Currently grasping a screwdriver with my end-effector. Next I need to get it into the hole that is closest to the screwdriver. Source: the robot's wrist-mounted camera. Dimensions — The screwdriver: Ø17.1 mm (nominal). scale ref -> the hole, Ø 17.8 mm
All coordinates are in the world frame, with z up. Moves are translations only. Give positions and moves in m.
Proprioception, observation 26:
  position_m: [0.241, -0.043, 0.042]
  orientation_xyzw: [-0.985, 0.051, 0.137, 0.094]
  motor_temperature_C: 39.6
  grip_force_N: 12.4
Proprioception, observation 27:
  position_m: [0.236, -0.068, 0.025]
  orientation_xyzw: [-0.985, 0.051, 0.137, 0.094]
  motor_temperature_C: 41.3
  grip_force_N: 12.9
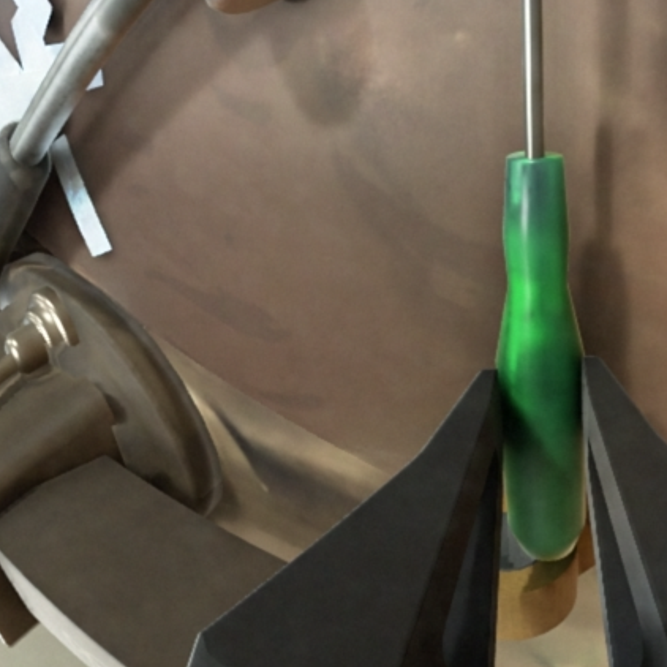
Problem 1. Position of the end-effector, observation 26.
[0.241, -0.043, 0.042]
